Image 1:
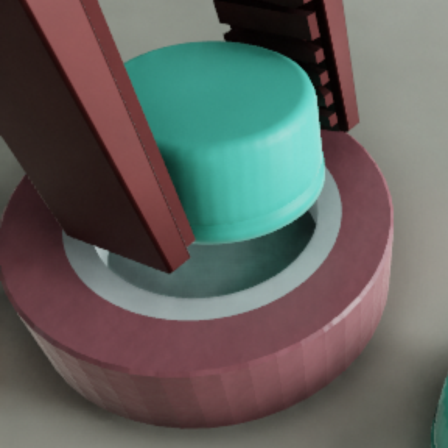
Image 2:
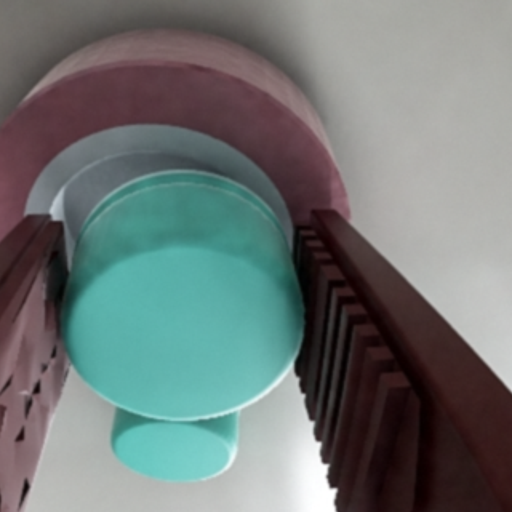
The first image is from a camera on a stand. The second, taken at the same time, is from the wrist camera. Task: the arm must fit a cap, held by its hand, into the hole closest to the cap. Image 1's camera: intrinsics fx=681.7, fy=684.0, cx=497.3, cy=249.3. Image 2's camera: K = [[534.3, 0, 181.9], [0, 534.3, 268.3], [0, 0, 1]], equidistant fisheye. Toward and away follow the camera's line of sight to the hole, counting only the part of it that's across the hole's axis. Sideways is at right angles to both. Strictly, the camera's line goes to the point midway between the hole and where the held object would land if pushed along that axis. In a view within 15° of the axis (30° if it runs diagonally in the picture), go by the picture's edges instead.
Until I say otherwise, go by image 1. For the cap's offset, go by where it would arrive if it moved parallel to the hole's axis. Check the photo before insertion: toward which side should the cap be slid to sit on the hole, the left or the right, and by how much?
The left, 4 mm

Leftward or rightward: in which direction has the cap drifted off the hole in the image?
Rightward

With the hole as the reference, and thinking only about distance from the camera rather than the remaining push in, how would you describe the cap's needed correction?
Closer to the camera

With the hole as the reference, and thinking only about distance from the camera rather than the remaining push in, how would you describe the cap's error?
Further from the camera than the target

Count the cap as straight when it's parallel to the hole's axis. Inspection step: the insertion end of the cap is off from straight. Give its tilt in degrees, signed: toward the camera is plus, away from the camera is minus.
8.0°

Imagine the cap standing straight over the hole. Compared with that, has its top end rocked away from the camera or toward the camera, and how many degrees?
Away from the camera, 8.0 degrees.

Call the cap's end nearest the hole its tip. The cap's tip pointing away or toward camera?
toward
